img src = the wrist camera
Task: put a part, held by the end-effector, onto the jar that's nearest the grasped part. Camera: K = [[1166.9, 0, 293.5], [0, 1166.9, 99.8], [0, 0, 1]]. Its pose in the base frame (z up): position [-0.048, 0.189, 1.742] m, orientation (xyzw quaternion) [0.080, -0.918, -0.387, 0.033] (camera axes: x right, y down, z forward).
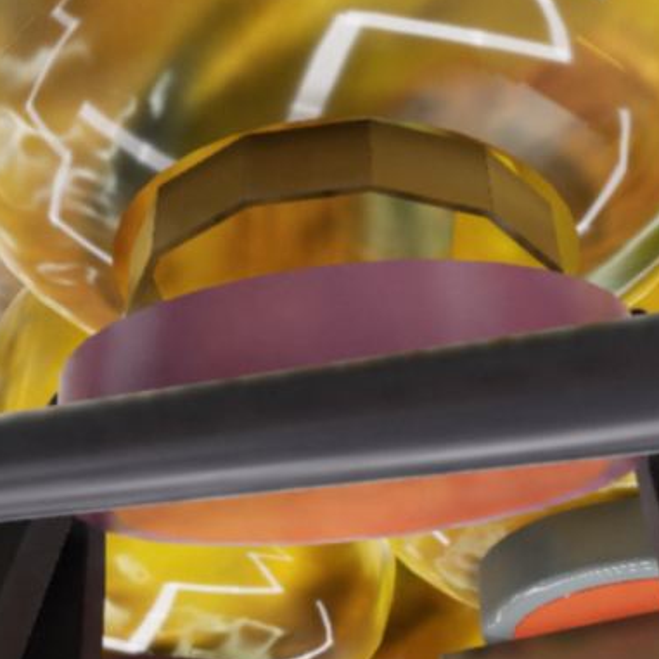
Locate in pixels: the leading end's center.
(347, 371)
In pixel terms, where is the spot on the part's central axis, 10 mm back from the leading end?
(356, 450)
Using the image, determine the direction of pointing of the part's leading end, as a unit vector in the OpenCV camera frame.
[-0.09, -0.86, 0.51]
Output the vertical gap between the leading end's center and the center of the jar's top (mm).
12.2 mm
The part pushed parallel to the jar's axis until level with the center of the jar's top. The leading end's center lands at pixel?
(345, 291)
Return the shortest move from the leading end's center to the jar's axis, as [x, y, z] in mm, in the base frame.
[-2.3, 8.5, 0.0]
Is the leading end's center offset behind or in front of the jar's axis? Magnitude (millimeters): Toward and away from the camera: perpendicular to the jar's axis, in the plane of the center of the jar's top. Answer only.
in front, 8.8 mm
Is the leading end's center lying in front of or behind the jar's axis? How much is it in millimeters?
in front, 8.8 mm
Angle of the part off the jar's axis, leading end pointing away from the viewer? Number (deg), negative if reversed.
-14
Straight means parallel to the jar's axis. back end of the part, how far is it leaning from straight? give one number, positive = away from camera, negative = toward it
+14°
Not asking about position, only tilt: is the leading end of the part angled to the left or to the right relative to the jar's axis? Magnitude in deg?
left, 4 degrees
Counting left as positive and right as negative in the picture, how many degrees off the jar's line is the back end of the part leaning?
-4°
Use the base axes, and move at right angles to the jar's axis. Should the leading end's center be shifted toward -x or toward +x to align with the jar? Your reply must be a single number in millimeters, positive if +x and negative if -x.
-2.3
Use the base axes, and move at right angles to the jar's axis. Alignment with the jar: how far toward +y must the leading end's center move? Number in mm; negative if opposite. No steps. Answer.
8.5
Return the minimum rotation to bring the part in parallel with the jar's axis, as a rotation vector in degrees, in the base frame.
[13, 7, 0]
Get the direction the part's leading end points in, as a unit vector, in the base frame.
[0.13, -0.22, -0.97]
